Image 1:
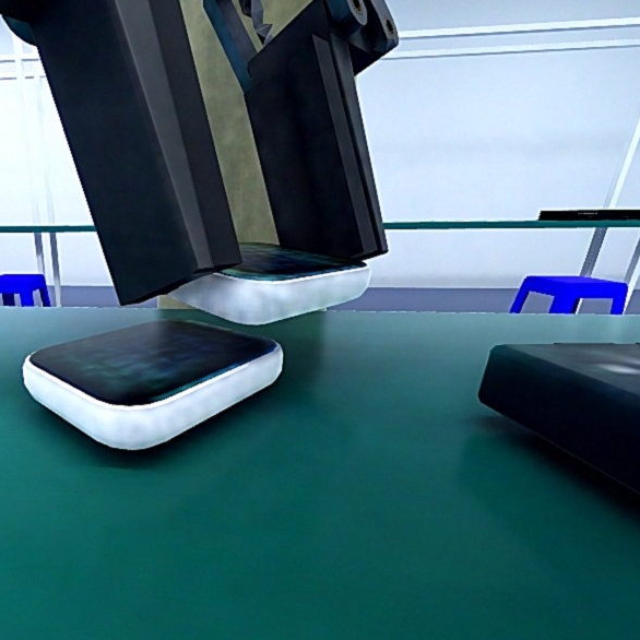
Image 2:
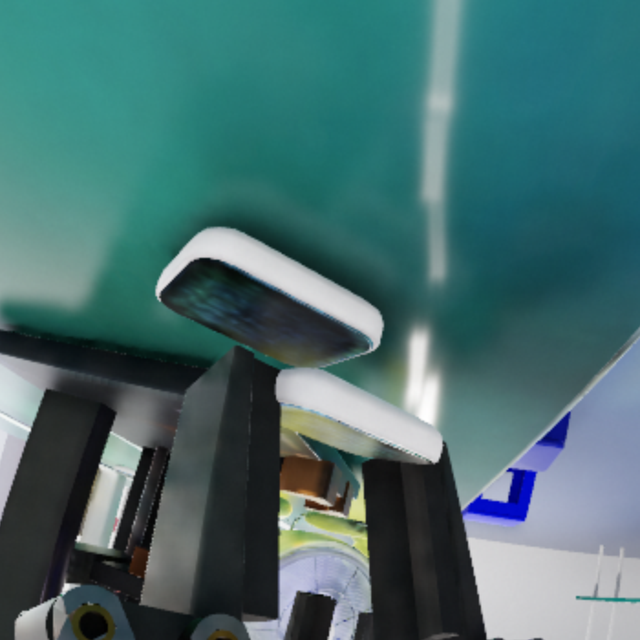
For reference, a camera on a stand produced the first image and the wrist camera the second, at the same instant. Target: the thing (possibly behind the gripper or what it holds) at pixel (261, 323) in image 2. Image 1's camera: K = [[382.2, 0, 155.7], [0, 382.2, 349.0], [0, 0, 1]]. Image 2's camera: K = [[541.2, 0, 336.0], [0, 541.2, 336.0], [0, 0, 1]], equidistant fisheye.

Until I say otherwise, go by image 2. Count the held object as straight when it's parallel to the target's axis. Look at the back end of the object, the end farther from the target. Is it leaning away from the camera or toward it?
Away
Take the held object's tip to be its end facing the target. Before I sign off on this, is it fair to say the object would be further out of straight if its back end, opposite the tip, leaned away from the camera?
Yes
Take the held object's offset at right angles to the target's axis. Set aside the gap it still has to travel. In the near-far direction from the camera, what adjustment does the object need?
Move it nearer the camera.
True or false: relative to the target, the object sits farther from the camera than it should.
True
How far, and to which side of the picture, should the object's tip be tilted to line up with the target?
3° to the left
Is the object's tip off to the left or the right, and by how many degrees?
The right, 3°
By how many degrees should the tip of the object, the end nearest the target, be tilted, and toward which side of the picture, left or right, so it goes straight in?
3° to the left
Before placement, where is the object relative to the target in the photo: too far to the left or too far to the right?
It's too far to the right.
